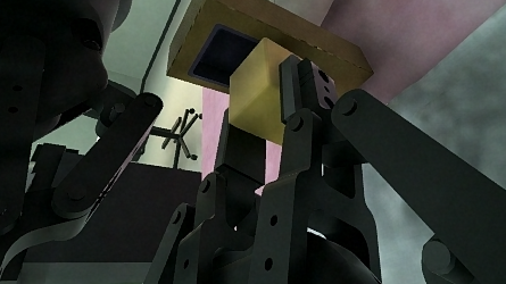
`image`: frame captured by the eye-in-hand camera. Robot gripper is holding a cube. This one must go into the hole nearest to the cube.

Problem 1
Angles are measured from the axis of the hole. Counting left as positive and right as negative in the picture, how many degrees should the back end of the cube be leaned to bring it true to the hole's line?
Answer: -5°
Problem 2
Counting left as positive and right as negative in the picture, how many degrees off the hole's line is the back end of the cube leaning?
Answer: 5°
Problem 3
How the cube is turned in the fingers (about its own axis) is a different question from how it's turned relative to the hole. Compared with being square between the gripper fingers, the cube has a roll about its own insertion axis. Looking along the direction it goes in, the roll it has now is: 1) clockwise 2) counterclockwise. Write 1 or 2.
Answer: 2
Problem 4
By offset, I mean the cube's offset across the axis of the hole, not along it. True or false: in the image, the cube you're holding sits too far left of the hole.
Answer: False
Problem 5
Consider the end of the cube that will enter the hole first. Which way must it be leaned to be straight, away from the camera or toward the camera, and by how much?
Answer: Toward the camera, 4°
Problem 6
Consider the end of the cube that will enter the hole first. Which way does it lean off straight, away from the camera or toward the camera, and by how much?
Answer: Away from the camera, 4°
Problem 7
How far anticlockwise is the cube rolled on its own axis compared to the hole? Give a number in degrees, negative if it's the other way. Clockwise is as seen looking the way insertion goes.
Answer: -4
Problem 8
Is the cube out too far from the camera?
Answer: Yes
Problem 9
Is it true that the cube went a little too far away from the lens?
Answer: Yes
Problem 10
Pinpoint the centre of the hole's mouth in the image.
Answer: [234, 62]
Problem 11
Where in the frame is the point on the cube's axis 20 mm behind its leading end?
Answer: [273, 98]
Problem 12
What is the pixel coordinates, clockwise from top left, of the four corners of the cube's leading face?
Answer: [264, 34], [314, 65], [277, 100], [228, 76]
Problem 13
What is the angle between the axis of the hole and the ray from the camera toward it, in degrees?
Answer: 41
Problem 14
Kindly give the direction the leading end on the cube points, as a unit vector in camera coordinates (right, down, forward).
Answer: [-0.05, -0.69, 0.72]
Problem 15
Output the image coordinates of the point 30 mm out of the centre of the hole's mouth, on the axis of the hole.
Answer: [239, 106]
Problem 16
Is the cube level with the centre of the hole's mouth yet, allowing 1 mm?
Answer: No
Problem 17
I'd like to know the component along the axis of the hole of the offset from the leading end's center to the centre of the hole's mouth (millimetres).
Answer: 6.2
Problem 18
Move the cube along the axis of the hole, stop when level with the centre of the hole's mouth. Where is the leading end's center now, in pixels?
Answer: [269, 63]
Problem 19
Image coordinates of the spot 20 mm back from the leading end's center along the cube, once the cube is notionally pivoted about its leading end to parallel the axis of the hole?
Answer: [277, 99]
